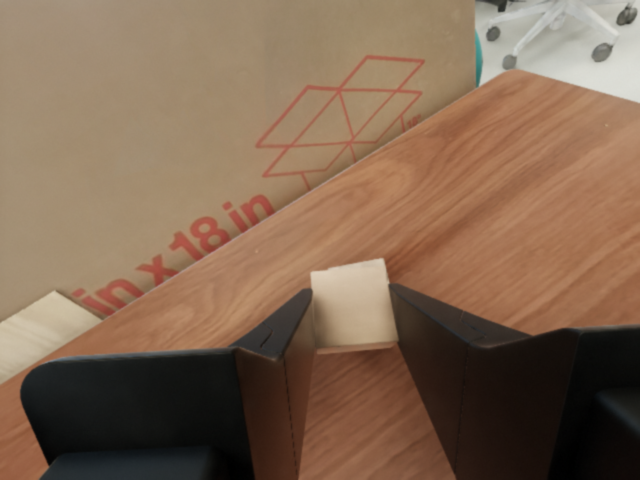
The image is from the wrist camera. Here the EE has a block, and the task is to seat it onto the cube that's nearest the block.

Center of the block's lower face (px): (349, 314)
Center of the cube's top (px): (359, 288)
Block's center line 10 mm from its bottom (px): (351, 308)
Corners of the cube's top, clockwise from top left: (327, 267), (383, 256), (396, 313), (332, 323)
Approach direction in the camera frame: [0.26, 0.56, 0.79]
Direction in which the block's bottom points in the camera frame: [0.03, 0.49, 0.87]
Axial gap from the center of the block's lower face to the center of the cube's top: 10.4 mm
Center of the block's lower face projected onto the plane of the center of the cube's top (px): (353, 323)
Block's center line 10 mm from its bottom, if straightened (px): (344, 305)
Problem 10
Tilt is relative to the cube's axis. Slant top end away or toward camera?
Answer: away
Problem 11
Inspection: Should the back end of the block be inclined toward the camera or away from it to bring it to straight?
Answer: The back end should be inclined 10° away from the camera.
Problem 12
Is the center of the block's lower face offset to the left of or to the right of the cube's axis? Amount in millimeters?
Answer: 8.2 mm left
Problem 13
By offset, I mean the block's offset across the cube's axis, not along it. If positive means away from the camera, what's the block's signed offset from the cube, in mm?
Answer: -14.2 mm
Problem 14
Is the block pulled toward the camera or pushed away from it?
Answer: pulled
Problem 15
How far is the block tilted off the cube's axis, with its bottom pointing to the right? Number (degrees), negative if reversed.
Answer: -11
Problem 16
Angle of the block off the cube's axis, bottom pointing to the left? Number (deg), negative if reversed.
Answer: 11
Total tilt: 15 deg
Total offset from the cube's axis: 16.4 mm
